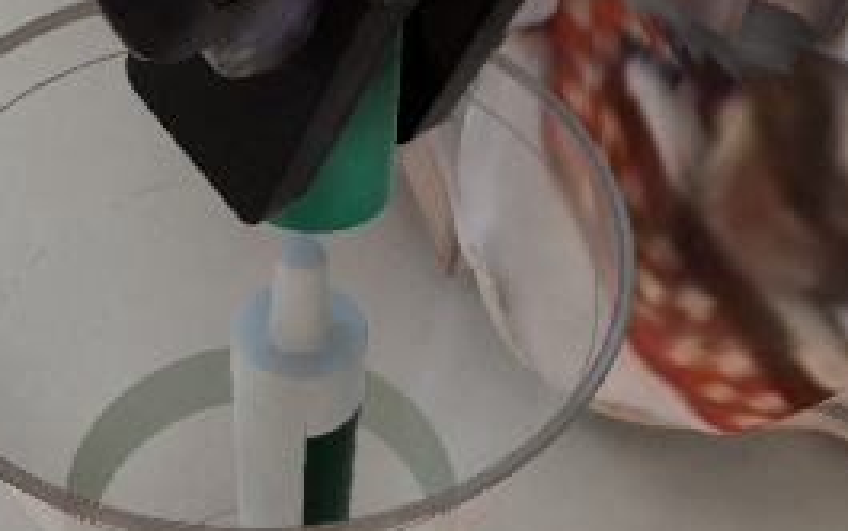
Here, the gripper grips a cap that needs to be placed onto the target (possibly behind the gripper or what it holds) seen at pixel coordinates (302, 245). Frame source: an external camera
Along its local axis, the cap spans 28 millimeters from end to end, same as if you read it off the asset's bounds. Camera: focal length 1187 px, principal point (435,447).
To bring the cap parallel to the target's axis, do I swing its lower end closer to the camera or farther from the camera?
Farther
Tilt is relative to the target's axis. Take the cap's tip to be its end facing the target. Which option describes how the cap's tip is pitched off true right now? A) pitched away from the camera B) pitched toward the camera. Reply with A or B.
B
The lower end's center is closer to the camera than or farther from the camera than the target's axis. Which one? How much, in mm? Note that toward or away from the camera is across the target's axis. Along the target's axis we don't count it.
Closer, 0.7 mm
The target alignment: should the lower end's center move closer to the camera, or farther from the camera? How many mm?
Farther, 0.7 mm
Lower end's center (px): (316,193)
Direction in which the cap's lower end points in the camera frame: [-0.04, 0.74, 0.67]
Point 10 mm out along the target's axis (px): (303,183)
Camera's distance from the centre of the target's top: 14.5 cm
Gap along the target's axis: 9.3 mm
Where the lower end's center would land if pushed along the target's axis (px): (313,250)
